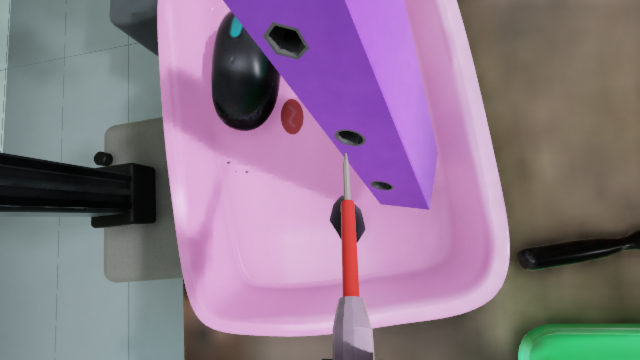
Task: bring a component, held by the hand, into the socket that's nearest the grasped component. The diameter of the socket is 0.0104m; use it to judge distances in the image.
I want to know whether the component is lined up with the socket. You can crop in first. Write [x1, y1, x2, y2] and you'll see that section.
[300, 100, 410, 210]
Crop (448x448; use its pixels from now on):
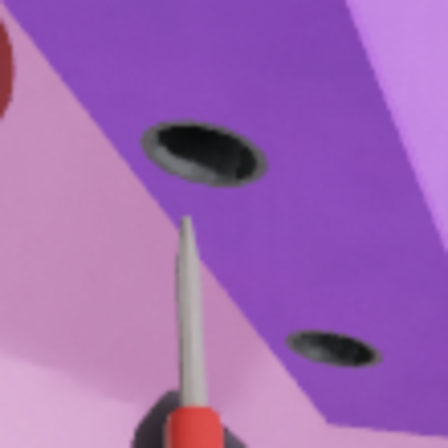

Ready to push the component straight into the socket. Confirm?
No. Tilt the component's rear end 12.6 degrees left and 16.2 degrees to the far side, pivoting on its leading end. Move the component 3 mm to the near side. Then slide it straight in.
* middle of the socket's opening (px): (203, 155)
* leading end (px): (186, 219)
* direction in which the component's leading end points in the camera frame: [0.02, -0.82, 0.57]
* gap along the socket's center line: 5 mm
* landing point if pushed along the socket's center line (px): (198, 169)
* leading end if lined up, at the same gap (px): (190, 205)
